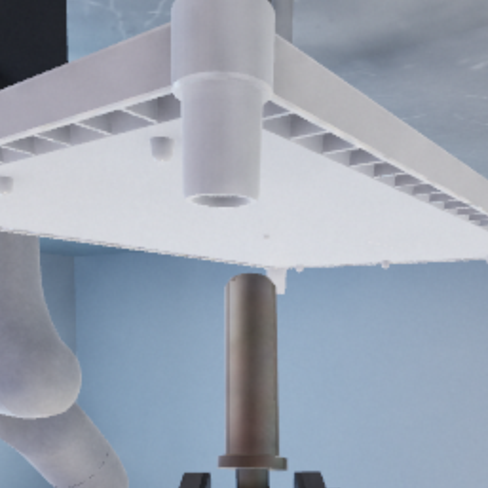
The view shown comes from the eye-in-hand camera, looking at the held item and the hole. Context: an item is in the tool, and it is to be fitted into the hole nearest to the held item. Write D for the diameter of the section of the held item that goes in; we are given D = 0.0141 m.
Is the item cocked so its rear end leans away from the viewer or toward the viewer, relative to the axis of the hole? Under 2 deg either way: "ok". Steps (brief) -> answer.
If it were straight, the item would be seen about 86° from end-on
It's seen about 73° from end-on
Its rear end leans 86 - 73 = 13° toward the viewer, so its leading end points away from the viewer
Answer: Toward
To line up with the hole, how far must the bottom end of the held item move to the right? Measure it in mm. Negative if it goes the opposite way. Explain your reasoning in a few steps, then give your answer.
Leading end at (250, 278), hole at (221, 201)
Gap along the axis ≈ 19.6 mm
Pushed straight in, it lands at (252, 202)
Its miss has a component of 30.9 px to the right
Scale that way ≈ 3.8 px/mm
Offset = 30.9 / 3.8 = 8.1 mm
Answer: -8.1
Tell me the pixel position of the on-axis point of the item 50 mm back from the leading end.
(246, 465)
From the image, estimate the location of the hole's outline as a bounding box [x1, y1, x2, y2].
[192, 195, 249, 206]
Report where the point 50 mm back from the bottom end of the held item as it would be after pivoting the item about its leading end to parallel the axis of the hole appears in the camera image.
(247, 459)
